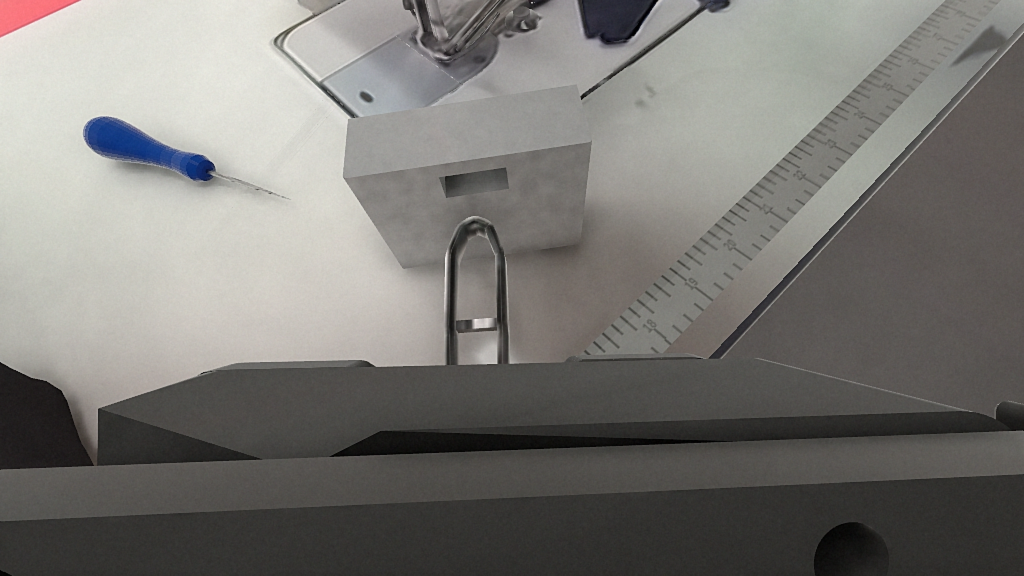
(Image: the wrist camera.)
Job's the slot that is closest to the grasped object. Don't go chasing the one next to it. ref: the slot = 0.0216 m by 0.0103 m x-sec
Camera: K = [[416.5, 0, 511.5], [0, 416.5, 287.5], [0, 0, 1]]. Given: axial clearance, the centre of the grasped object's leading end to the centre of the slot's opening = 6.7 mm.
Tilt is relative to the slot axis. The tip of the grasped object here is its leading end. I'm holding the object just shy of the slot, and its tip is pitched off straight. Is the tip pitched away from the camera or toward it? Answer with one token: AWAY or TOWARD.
TOWARD
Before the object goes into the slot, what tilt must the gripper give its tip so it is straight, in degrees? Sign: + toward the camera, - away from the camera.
-5°
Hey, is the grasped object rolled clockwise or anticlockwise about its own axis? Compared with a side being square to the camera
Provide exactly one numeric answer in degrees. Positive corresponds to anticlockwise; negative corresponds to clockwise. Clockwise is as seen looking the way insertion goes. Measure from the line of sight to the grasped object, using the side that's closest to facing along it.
10
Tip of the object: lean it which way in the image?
Left
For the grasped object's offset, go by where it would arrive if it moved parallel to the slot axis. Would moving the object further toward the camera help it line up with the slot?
Yes
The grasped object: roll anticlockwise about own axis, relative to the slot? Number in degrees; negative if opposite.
0
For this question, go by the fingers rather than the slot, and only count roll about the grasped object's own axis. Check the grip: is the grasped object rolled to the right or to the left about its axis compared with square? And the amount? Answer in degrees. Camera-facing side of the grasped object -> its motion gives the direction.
left, 8 degrees
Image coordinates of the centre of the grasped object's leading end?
[476, 221]
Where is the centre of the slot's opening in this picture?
[475, 183]
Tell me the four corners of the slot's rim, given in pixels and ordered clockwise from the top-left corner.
[438, 177], [506, 167], [509, 188], [446, 198]
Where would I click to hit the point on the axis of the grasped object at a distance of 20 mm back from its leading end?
[475, 274]
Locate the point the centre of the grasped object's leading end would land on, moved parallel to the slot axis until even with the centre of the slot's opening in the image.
[475, 206]
